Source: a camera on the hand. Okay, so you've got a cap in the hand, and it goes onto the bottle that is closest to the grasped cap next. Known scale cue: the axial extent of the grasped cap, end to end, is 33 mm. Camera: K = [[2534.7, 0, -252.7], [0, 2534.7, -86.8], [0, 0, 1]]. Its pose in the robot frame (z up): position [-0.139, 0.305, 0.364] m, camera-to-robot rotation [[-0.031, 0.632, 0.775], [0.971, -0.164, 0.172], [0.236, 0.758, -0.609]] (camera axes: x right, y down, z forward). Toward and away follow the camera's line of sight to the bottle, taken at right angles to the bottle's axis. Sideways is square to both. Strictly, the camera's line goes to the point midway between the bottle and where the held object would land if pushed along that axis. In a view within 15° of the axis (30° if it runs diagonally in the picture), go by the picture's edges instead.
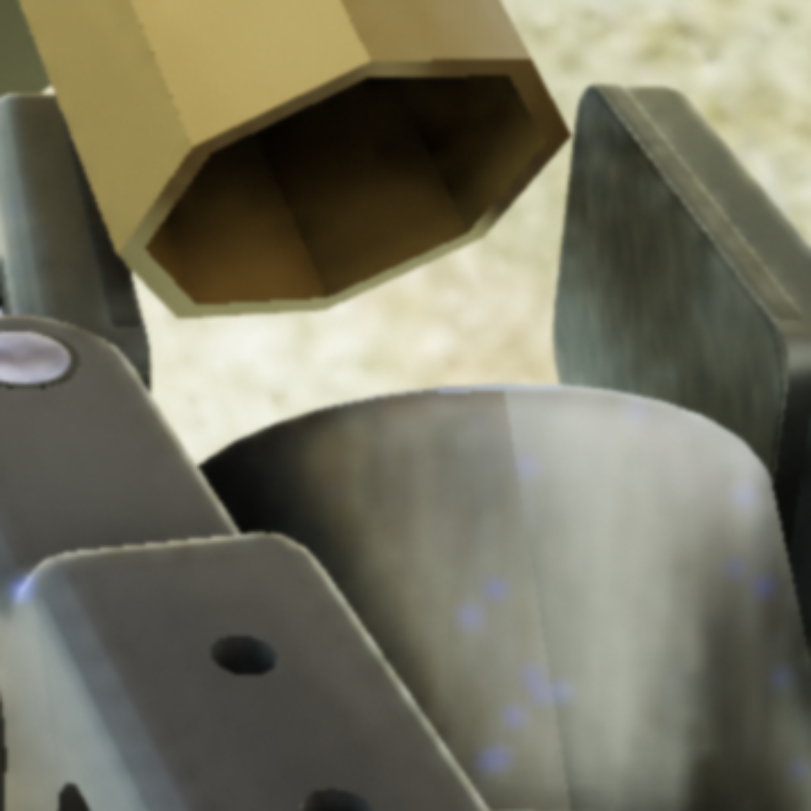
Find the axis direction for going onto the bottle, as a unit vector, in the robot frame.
[0.00, 0.00, -1.00]
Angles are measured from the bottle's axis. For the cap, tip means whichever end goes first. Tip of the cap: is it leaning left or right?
Right.
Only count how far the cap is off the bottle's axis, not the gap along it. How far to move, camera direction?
7.1 mm toward the camera.
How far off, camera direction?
7.1 mm too far from the camera.
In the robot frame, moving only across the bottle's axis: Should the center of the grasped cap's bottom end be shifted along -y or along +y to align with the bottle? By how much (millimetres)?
-y, 1.8 mm
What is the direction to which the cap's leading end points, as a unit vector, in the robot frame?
[-0.09, 0.25, -0.96]
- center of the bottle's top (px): [346, 195]
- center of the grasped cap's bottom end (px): [456, 491]
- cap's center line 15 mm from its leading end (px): [498, 781]
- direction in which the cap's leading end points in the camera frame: [0.02, -0.83, 0.56]
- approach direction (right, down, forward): [-0.24, -0.76, 0.61]
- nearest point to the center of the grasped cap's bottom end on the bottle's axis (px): [457, 435]
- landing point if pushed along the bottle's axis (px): [350, 257]
